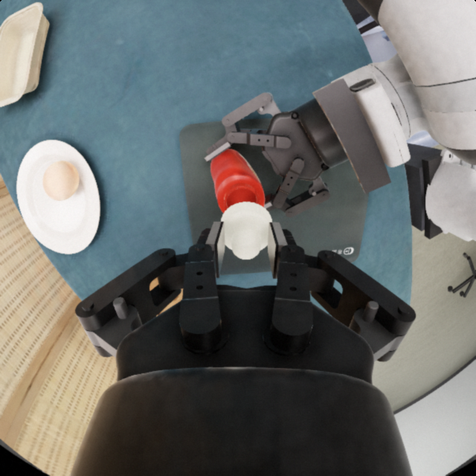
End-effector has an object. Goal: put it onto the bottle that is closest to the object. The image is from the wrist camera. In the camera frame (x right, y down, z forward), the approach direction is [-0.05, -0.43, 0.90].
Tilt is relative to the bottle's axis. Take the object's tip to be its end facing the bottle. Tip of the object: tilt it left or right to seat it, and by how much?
Left by 7.3°

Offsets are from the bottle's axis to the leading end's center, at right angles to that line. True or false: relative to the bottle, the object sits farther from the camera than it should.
True

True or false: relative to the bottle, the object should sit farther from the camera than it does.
False

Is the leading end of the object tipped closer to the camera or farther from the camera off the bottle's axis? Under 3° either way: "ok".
closer

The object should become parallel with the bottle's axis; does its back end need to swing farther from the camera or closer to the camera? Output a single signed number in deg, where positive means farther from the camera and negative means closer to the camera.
-12.1

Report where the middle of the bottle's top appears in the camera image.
(242, 203)

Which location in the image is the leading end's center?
(246, 223)

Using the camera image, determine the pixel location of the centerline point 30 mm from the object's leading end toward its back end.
(246, 250)

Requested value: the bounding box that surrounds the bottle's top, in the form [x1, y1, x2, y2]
[224, 185, 260, 220]

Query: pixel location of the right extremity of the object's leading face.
(272, 220)

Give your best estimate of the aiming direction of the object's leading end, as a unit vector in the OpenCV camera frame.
[0.04, -0.63, 0.78]

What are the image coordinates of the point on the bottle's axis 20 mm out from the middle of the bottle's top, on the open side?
(243, 211)

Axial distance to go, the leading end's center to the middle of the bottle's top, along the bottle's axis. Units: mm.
Unclear from this far: about 17 to 37 mm. A closer look would help.

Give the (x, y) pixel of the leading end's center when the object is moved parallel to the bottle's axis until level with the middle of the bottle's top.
(244, 214)
